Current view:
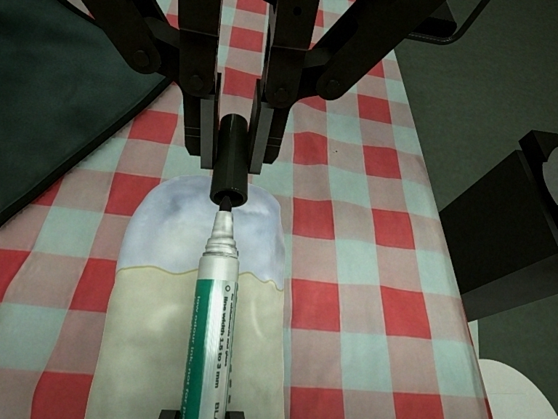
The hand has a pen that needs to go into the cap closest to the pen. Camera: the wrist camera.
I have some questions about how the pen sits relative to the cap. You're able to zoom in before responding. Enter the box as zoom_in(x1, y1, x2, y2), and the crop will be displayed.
zoom_in(190, 170, 290, 270)
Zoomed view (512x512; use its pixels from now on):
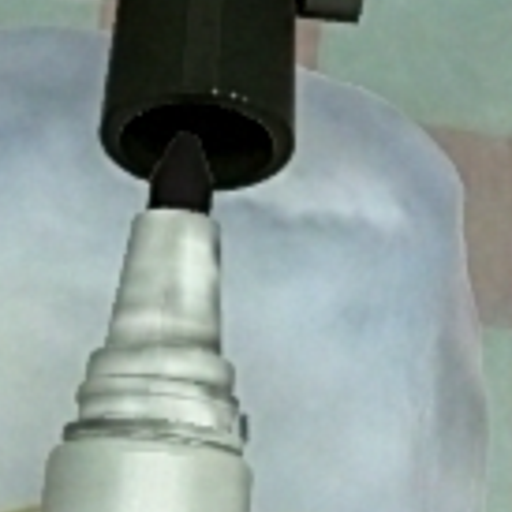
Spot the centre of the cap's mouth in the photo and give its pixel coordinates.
[197, 145]
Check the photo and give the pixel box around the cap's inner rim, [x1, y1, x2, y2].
[120, 104, 273, 183]
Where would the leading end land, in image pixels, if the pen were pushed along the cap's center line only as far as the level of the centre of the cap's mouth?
[188, 122]
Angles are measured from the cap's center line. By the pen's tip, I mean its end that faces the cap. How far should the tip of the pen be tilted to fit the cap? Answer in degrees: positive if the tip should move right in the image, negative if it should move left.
-2°
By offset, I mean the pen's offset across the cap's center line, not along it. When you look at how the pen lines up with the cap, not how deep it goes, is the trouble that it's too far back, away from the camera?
No
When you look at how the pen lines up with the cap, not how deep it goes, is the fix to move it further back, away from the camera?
Yes
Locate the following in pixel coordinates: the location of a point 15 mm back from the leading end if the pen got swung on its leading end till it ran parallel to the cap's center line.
[175, 299]
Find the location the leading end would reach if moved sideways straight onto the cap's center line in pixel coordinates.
[196, 157]
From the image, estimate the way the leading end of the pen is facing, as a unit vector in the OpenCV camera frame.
[0.05, -0.95, 0.32]
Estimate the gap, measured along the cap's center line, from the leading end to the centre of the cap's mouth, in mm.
1.1 mm
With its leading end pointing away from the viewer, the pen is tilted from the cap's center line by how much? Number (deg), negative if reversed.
-11
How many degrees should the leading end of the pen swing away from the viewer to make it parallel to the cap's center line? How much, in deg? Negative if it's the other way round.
11
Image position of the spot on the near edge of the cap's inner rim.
[200, 104]
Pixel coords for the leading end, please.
[187, 134]
